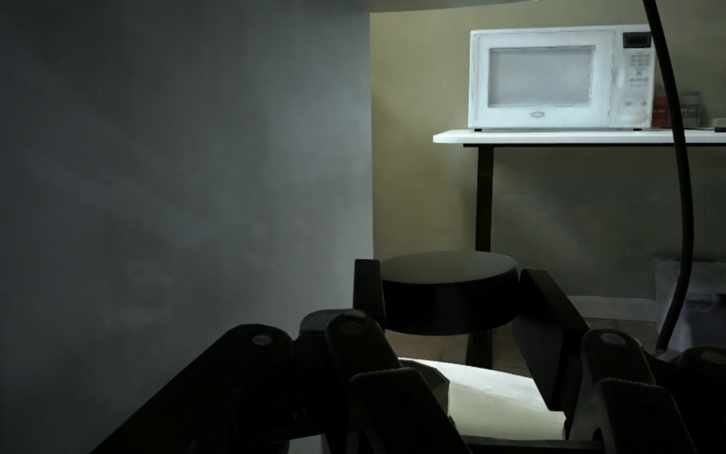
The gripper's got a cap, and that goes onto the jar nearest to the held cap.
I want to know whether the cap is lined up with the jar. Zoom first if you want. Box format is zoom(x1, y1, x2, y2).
zoom(220, 74, 600, 454)
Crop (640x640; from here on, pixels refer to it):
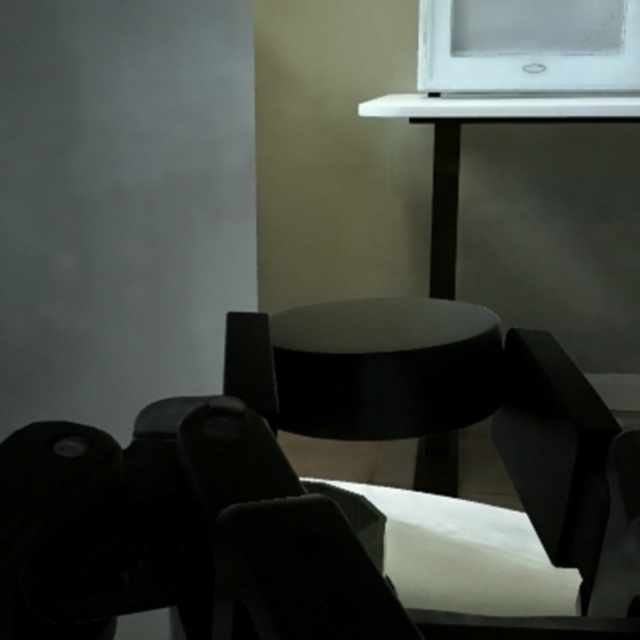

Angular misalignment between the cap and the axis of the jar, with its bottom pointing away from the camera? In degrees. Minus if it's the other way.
-1

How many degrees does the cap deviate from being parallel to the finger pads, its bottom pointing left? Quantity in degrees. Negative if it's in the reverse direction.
-8

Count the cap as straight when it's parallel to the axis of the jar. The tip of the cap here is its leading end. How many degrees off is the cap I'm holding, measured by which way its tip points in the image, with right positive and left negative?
4°

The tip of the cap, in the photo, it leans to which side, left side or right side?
right
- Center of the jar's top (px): [281, 520]
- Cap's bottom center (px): [375, 400]
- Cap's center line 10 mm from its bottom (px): [372, 346]
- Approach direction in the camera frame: [0.01, 0.98, 0.18]
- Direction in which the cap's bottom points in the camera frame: [0.08, 0.98, 0.15]
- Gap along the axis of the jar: 23.3 mm
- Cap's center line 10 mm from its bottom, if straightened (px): [376, 346]
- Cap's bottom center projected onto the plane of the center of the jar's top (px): [374, 523]
